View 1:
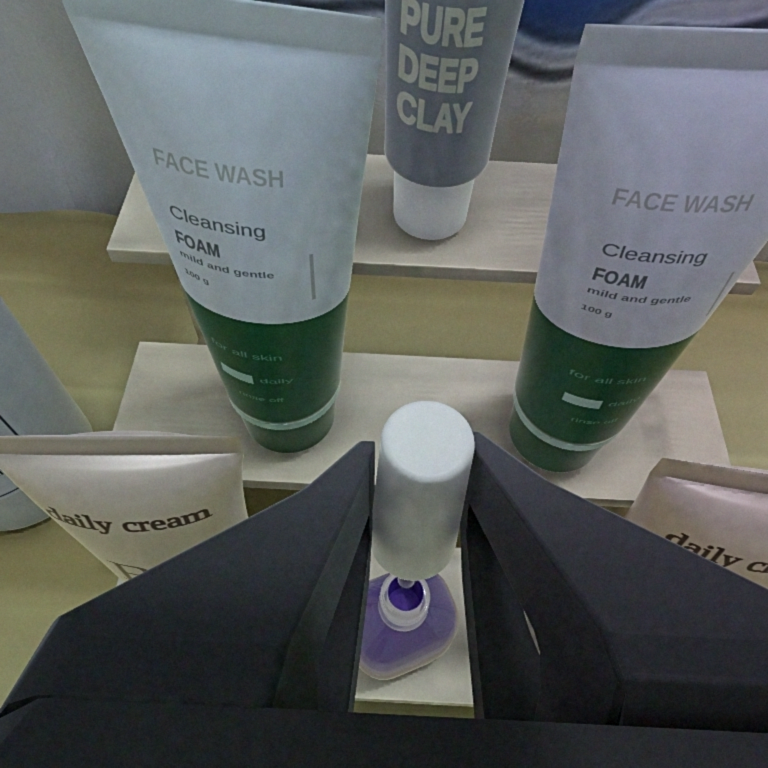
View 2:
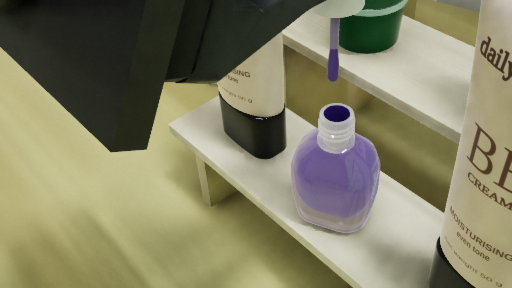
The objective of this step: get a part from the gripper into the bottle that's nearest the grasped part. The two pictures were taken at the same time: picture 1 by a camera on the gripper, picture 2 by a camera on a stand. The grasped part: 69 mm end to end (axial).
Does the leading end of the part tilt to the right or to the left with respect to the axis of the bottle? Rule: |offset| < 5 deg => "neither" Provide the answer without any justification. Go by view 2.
neither
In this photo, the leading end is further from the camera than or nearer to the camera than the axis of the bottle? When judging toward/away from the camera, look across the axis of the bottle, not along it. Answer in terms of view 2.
Nearer
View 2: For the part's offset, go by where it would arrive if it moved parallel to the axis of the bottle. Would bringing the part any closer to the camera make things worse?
Yes
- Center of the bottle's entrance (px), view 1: (405, 592)
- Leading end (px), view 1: (405, 581)
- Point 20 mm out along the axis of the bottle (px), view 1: (410, 568)
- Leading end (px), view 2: (332, 79)
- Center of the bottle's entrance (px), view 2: (336, 113)
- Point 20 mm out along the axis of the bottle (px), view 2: (338, 66)
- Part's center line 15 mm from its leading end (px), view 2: (334, 40)
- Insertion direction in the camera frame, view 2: [0.07, 0.73, 0.68]
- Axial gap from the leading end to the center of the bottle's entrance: 15.2 mm
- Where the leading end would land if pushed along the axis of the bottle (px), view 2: (331, 114)
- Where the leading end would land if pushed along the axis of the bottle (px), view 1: (402, 598)
